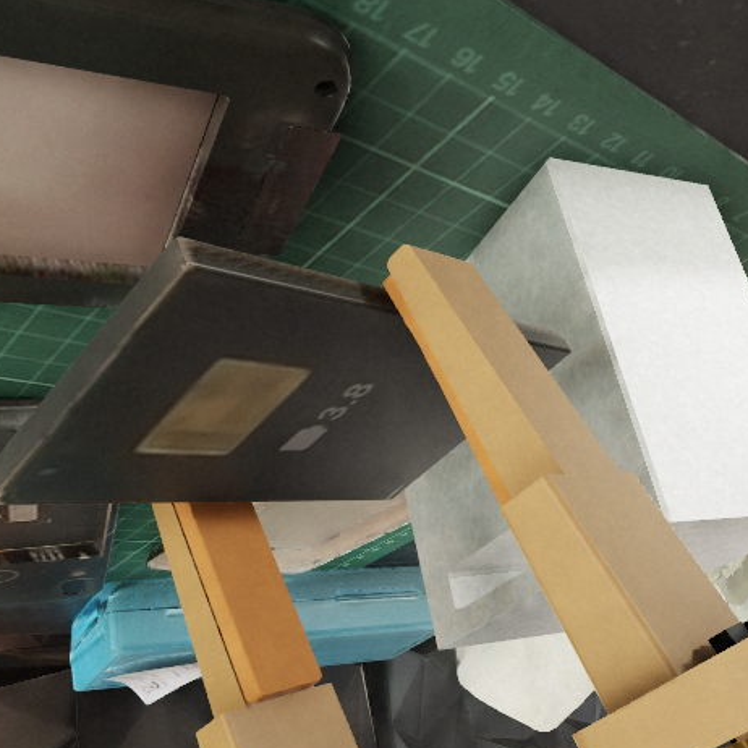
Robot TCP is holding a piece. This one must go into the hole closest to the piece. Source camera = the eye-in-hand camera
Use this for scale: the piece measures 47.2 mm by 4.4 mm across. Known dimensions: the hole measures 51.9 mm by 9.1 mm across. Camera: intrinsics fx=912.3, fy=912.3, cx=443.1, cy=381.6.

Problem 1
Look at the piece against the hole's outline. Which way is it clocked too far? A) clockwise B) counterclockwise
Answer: B

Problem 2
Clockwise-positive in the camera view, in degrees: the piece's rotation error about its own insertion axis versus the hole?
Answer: -9.1°

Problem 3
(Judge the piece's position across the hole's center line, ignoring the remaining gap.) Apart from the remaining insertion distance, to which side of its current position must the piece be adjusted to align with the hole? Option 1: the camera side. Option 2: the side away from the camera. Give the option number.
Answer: 2

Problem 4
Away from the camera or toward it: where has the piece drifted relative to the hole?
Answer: Toward it

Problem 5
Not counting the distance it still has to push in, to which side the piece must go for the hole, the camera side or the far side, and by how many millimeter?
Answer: To the far side, 16.3 mm.

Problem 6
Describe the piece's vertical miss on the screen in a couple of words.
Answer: Too far up

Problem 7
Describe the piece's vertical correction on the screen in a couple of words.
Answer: Move it down

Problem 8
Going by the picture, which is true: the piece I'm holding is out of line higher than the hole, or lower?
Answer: higher

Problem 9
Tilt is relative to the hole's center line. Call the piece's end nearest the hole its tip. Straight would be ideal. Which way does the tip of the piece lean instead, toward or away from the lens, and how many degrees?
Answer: Away from the lens, 22.2°

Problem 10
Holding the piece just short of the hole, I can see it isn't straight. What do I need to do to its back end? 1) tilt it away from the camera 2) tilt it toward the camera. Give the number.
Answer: 1

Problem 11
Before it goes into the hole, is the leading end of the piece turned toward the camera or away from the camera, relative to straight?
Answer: away
